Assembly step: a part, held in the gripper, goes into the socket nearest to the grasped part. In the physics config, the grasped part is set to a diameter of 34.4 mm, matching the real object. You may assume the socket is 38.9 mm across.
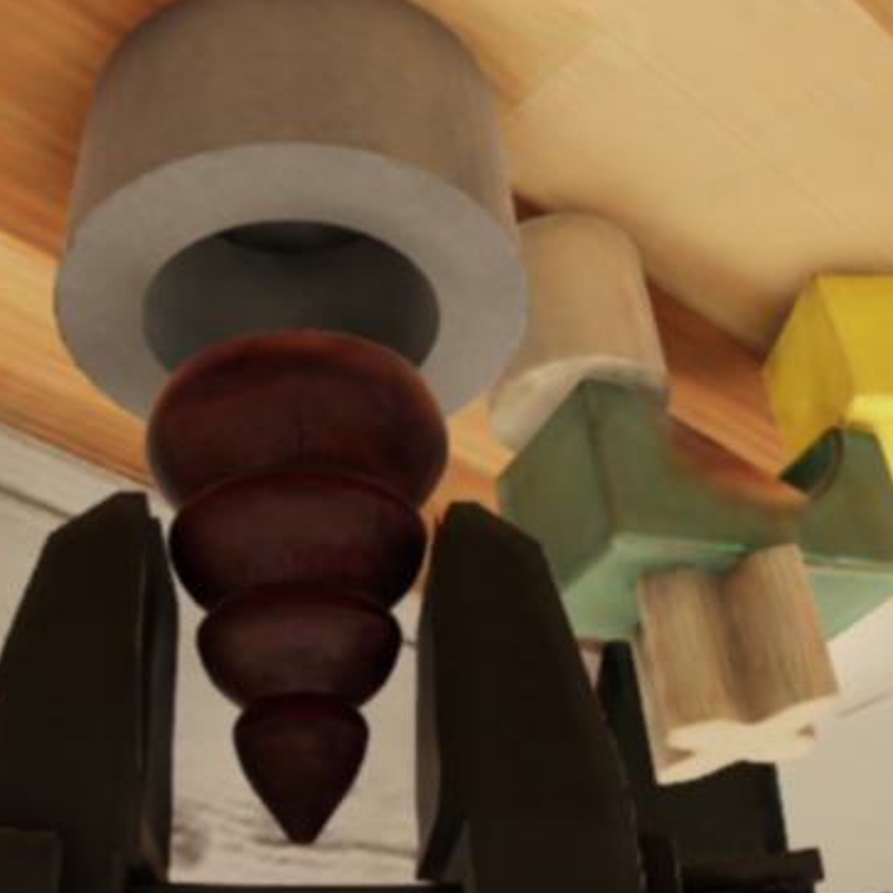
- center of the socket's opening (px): (290, 326)
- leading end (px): (295, 396)
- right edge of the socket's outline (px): (439, 326)
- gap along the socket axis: 16.9 mm
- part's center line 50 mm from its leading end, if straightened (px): (294, 811)
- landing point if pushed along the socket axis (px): (295, 289)
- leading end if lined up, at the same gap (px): (289, 432)

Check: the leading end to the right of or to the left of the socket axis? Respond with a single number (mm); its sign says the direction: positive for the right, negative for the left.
0.7

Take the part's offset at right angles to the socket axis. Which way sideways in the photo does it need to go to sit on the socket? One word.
left

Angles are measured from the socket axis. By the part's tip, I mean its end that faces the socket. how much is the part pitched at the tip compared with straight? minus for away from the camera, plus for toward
+4°

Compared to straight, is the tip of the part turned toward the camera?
Yes

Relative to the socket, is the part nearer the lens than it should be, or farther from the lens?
Nearer

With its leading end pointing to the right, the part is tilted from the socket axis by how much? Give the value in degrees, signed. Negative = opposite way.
-1

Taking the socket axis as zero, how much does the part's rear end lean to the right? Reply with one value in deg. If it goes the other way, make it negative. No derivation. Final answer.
1
